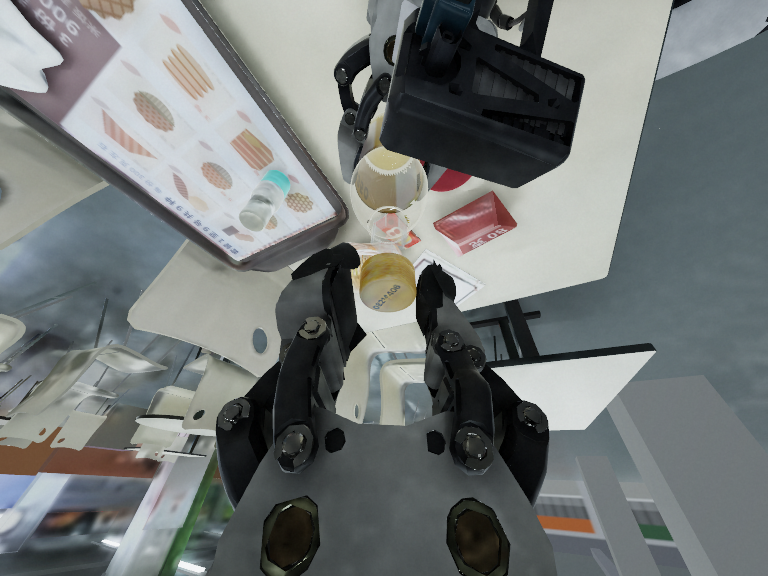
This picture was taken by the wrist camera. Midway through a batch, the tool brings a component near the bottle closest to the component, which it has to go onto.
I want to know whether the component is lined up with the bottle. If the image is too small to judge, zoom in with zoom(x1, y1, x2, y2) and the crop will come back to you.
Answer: zoom(330, 170, 470, 310)
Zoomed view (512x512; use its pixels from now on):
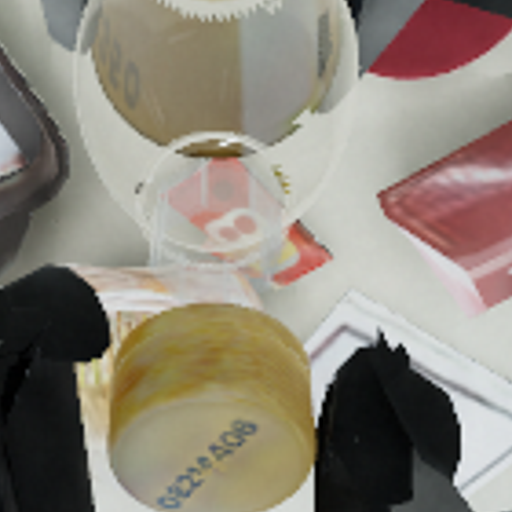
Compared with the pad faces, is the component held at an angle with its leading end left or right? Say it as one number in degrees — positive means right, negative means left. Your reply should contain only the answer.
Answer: -1
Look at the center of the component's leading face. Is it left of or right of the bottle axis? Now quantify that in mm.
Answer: 0 mm
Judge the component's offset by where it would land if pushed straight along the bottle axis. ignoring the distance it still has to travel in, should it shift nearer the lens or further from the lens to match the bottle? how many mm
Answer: further from the lens, 4 mm
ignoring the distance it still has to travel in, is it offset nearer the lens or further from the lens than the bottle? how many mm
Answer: nearer the lens, 4 mm
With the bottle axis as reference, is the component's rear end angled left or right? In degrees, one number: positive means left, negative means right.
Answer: -1
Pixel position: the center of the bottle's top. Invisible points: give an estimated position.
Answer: (215, 259)
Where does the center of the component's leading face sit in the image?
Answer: (211, 375)
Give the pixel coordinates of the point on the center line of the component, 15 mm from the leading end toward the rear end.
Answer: (211, 453)
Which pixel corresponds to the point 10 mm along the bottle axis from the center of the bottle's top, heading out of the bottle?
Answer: (214, 297)
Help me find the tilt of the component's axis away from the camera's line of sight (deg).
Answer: 45°
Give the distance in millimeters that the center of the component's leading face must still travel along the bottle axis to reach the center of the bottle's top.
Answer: 32 mm
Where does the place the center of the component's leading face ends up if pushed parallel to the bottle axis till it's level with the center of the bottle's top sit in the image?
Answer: (213, 238)
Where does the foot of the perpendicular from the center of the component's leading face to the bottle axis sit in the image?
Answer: (212, 395)
